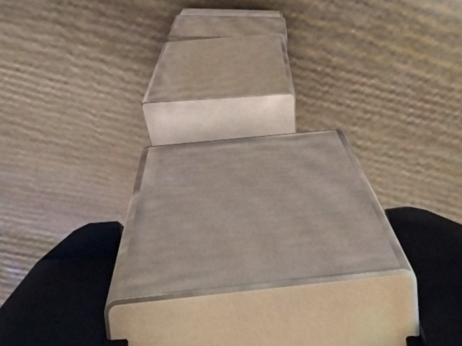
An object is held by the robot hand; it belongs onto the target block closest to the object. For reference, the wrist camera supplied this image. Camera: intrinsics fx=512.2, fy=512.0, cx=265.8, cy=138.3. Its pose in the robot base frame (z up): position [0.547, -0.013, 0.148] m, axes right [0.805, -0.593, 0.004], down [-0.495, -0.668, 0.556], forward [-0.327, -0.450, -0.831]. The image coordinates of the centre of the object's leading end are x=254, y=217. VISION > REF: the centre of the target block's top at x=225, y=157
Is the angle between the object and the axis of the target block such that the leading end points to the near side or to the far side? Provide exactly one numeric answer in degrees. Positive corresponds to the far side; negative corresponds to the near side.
8

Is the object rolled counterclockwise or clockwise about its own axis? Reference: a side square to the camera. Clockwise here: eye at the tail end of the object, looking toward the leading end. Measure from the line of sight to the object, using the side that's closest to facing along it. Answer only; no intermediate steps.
counterclockwise

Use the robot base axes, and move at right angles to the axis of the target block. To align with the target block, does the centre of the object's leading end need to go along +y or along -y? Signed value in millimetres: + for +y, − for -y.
-2

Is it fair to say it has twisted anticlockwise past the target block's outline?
Yes

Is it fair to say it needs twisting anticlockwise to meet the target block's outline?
No

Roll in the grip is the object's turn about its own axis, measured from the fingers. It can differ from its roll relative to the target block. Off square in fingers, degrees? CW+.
-2°

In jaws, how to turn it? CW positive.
+2°

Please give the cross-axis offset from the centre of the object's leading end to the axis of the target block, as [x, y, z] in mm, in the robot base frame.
[-9.3, -1.6, 0.0]

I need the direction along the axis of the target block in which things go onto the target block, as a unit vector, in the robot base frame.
[0.00, 0.00, -1.00]

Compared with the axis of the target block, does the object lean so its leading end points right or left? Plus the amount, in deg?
1 deg left

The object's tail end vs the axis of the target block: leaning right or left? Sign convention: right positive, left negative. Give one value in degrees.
1

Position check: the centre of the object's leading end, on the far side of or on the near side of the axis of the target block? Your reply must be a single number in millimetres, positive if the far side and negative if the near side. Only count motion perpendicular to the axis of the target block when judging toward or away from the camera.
-7

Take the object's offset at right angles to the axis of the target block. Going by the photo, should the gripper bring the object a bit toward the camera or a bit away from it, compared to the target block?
A bit away from the camera, 7 mm.

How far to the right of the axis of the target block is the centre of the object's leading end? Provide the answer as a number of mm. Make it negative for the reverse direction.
6

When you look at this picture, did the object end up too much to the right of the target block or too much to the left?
right

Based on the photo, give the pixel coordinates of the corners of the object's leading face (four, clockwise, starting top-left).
x=141, y=145, x=344, y=122, x=351, y=279, x=178, y=298

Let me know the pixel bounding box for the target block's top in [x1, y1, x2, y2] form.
[139, 92, 300, 212]

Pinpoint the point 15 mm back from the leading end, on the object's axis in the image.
x=256, y=281

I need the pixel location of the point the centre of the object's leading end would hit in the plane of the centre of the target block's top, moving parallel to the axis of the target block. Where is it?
x=256, y=130
